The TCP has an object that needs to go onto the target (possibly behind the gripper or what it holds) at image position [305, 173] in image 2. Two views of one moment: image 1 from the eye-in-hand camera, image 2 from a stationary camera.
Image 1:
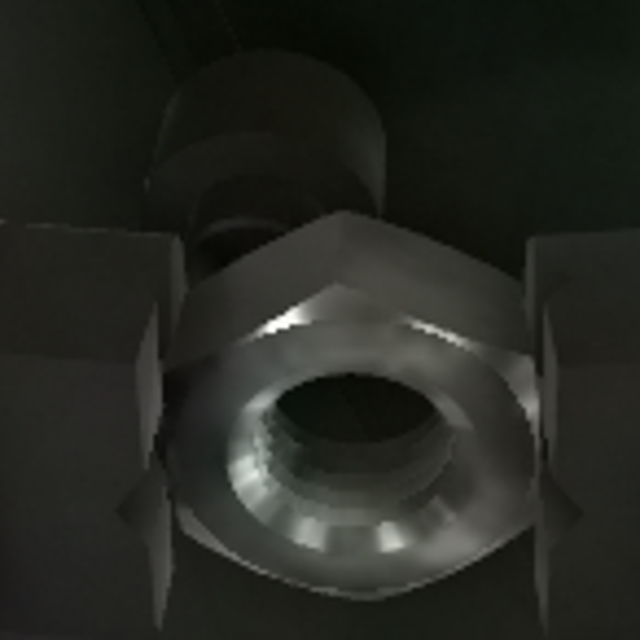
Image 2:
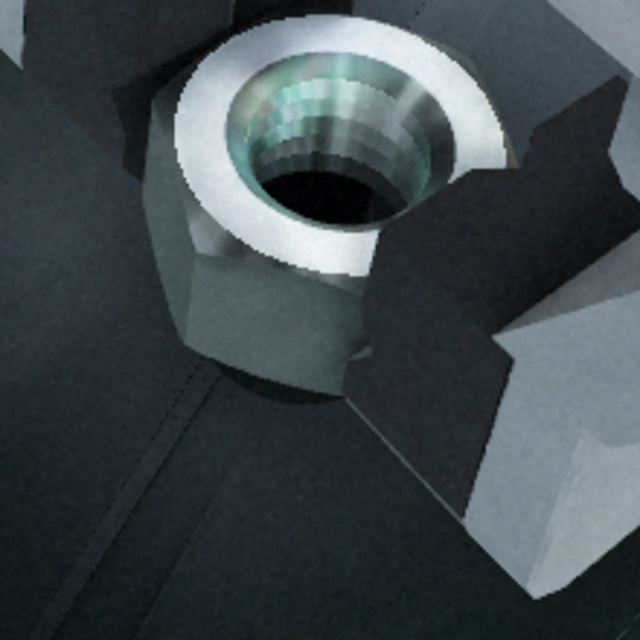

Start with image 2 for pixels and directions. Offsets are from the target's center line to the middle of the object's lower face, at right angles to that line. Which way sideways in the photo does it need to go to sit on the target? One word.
left

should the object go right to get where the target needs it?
no

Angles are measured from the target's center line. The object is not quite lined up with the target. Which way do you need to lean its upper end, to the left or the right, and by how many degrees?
To the left, 6°

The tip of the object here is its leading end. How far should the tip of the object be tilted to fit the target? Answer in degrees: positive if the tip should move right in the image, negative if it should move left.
+6°

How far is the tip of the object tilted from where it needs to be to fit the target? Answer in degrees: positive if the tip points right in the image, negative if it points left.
-6°

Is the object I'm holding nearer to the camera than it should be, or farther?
It's nearer than it should be.

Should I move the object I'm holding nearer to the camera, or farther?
I should move it farther.

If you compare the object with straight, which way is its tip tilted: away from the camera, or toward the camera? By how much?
Toward the camera, 5 degrees

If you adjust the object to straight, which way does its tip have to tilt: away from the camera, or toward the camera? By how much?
Away from the camera, 5 degrees
